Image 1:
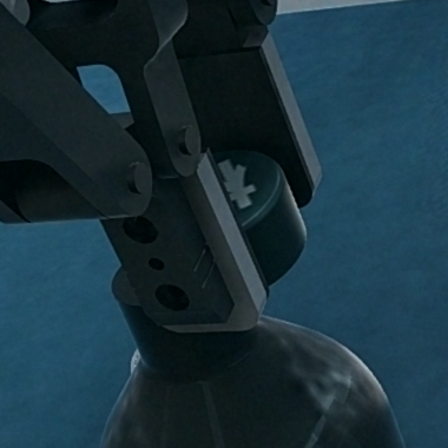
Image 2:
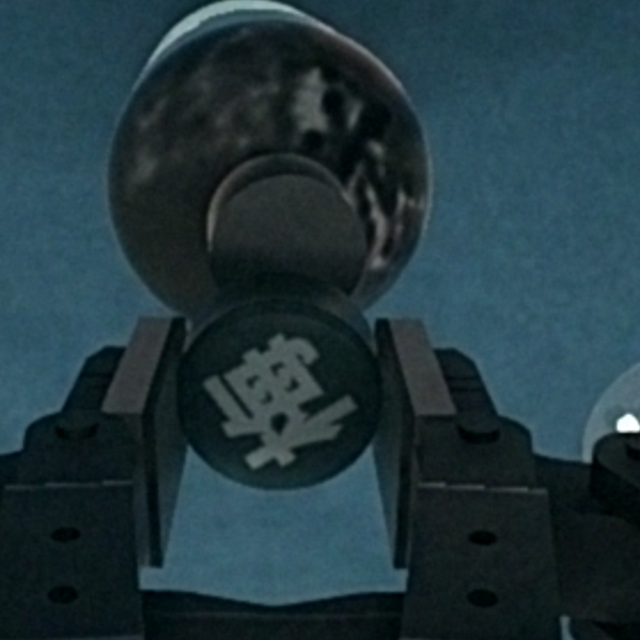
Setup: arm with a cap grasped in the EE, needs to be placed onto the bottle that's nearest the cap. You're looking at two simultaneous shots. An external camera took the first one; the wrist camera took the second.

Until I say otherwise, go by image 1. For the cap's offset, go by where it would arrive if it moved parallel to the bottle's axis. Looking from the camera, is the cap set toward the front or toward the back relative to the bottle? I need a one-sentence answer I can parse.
It is set toward the front.
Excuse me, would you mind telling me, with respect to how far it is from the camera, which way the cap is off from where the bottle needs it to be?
Too near the camera
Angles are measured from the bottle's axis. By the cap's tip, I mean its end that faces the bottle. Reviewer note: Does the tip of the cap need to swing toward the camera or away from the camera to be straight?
The tip needs to swing 4.5° toward the camera.
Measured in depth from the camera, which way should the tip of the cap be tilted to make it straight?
Toward the camera
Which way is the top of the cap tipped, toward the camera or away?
toward
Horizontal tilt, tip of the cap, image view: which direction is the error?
Right
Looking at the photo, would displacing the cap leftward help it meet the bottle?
Yes
